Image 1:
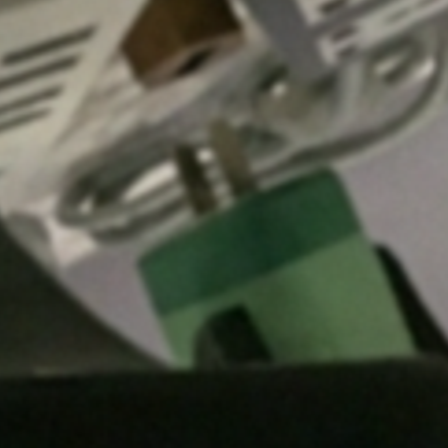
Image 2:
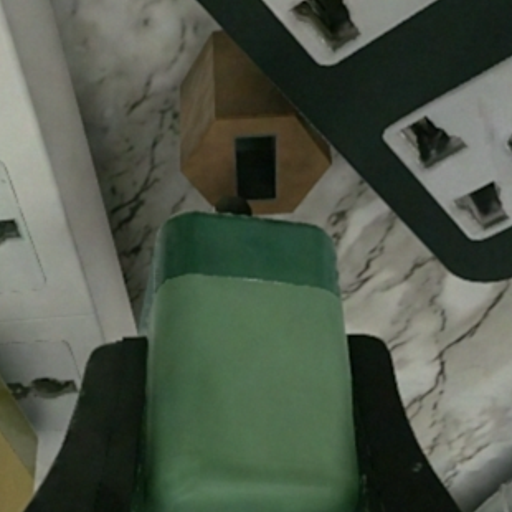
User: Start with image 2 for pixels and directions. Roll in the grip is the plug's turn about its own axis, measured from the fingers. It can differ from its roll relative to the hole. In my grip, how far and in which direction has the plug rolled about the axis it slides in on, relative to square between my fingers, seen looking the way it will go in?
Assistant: 10.9° clockwise
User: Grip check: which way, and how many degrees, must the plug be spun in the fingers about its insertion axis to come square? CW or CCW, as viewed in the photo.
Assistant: CCW 10.9°
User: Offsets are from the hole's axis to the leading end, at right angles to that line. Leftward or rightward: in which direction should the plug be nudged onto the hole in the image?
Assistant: Rightward
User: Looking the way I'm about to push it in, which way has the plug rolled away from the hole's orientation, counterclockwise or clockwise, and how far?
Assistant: Clockwise, 12.8°.
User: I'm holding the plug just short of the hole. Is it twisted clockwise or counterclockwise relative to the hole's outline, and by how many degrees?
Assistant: Clockwise, 12.8 degrees.
